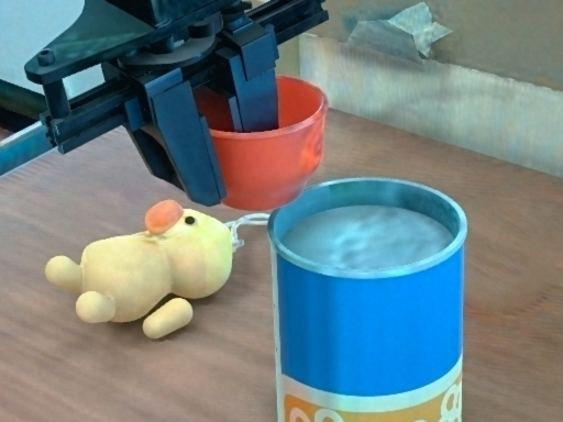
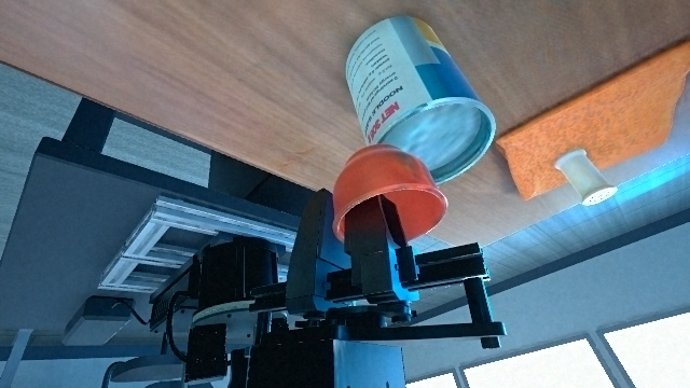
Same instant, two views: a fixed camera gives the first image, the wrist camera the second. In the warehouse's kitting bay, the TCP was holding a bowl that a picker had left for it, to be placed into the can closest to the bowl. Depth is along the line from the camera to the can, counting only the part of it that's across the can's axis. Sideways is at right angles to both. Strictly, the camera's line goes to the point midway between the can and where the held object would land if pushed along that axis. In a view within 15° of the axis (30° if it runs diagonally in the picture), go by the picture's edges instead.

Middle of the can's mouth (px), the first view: (366, 222)
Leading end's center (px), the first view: (259, 193)
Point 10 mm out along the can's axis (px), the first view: (366, 194)
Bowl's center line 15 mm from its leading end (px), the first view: (256, 151)
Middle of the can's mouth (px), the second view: (432, 152)
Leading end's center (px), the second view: (374, 164)
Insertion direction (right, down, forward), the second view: [-0.18, -0.80, 0.57]
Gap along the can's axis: 9.0 mm
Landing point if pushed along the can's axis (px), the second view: (369, 150)
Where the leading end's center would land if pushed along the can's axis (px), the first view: (260, 218)

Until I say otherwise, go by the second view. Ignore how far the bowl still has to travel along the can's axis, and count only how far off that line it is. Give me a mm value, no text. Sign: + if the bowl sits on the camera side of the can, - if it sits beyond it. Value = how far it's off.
20.2

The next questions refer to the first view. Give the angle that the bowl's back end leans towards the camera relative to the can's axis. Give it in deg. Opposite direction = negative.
-1
